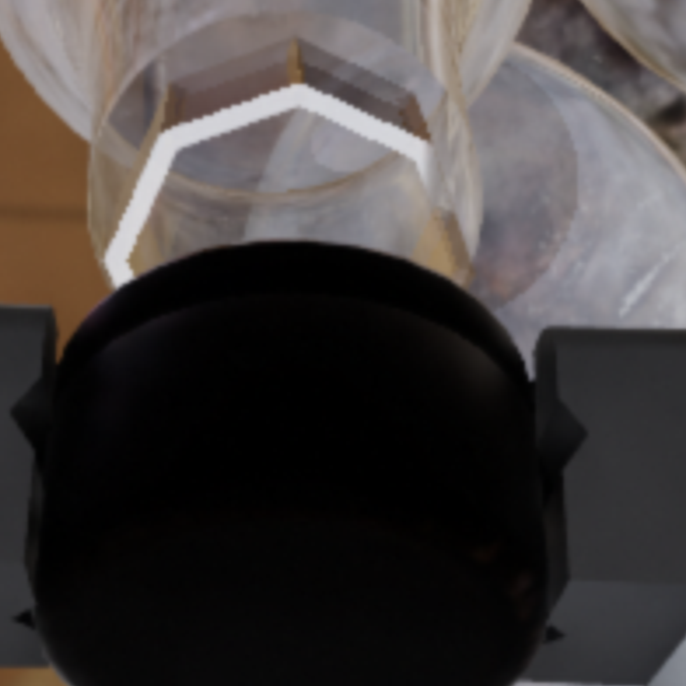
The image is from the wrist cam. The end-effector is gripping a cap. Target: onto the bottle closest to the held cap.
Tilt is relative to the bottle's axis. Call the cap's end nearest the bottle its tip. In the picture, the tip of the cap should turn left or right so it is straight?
left
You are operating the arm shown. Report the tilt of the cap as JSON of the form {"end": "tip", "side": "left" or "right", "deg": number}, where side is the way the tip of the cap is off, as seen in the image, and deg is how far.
{"end": "tip", "side": "right", "deg": 3}
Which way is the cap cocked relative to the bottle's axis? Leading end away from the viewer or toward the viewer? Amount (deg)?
toward, 26°
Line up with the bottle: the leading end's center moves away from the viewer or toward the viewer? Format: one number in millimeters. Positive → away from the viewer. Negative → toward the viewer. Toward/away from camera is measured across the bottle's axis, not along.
-6.0
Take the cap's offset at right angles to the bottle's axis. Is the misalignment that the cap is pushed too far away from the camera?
Yes
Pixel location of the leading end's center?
(292, 407)
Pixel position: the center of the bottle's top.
(290, 267)
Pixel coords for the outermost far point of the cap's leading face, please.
(306, 546)
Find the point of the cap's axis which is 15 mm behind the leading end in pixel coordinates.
(291, 605)
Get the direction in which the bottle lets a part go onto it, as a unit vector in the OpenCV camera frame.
[-0.04, -0.44, 0.90]
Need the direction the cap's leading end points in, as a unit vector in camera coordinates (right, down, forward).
[-0.01, -0.79, 0.62]
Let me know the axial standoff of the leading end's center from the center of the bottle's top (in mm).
9.5 mm
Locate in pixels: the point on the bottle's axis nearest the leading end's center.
(294, 318)
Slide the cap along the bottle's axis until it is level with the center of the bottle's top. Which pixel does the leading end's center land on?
(289, 351)
